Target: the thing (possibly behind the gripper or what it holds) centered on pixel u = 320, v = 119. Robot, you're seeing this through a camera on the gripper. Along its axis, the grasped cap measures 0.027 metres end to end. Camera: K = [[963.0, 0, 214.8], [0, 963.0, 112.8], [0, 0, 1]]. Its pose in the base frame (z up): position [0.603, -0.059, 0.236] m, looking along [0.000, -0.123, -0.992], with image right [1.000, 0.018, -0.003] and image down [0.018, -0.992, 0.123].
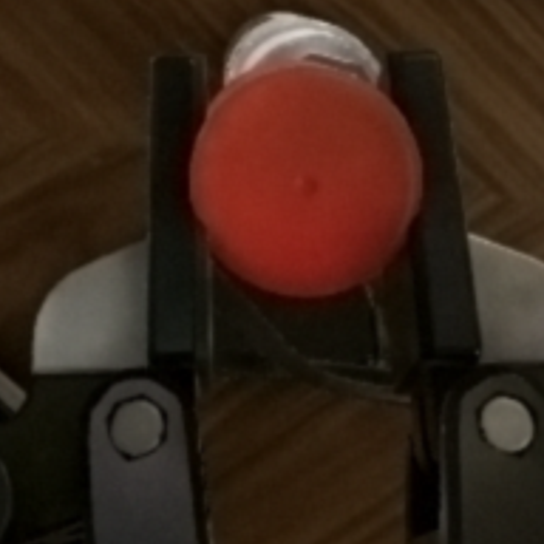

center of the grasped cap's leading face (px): (291, 155)
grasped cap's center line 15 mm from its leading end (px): (299, 170)
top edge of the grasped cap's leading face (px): (292, 59)
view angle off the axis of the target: 9.6°
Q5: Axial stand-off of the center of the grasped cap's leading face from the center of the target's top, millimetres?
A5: Can't tell exactly from nearly end-on: probably 0 to 10 mm. A look from the side would settle it.
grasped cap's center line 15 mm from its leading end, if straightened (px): (300, 176)
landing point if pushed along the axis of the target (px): (289, 151)
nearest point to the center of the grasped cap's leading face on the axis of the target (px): (323, 122)
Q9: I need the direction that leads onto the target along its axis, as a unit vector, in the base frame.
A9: [0.00, 0.00, -1.00]
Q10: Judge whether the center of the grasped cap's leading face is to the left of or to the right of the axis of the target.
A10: left
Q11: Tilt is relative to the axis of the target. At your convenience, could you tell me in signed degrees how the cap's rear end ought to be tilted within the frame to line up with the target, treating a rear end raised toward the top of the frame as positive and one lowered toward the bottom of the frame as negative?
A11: -2.7°
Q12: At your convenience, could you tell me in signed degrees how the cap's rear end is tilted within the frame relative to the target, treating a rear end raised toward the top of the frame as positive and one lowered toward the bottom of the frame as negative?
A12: +2.7°
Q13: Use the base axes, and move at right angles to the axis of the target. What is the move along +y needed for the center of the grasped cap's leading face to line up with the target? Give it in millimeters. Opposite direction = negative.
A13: 4.7
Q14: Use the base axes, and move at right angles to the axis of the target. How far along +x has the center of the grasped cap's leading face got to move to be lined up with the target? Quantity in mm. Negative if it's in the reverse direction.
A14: 4.2
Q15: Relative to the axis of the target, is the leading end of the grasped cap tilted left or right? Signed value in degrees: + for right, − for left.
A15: 0.7
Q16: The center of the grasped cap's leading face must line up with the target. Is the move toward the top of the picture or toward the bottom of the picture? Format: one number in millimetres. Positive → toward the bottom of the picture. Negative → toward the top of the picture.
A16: -4.6
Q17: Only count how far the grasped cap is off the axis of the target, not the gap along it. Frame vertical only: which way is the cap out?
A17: Toward the bottom
